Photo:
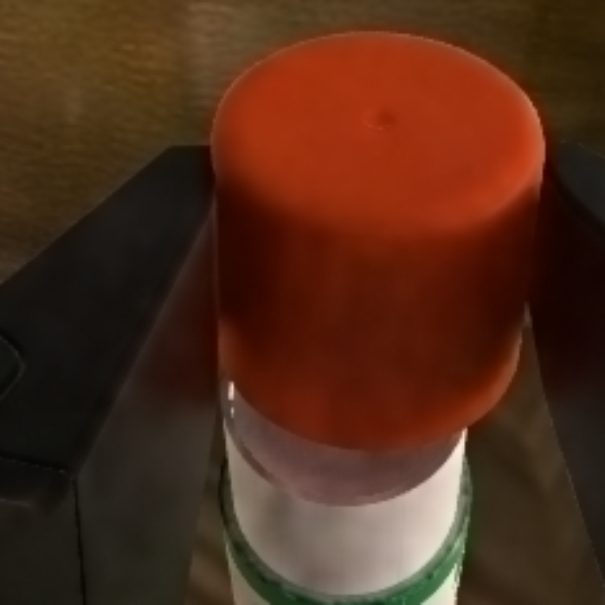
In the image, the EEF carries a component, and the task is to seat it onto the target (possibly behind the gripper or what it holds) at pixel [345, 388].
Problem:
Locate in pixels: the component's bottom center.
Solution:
(367, 332)
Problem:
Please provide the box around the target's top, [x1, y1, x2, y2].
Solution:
[219, 283, 470, 507]
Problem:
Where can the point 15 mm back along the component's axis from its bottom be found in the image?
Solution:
(374, 199)
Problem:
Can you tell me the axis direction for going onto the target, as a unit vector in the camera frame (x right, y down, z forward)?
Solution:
[0.01, 0.67, 0.74]
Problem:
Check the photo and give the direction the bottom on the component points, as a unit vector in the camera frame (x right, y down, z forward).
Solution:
[-0.01, 0.81, 0.59]
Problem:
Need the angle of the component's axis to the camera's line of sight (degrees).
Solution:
43.9 degrees
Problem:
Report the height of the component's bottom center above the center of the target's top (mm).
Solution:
10.3 mm
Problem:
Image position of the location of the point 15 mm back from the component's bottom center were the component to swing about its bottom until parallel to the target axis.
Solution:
(370, 228)
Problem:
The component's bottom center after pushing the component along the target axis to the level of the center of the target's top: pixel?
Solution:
(366, 392)
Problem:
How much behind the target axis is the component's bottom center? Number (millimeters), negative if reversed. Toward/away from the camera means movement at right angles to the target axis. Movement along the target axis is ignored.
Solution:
-0.4
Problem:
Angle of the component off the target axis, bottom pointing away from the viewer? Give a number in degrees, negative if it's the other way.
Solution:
-11.9
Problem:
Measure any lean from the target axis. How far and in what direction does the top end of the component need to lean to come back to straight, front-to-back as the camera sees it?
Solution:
11.9° toward the camera
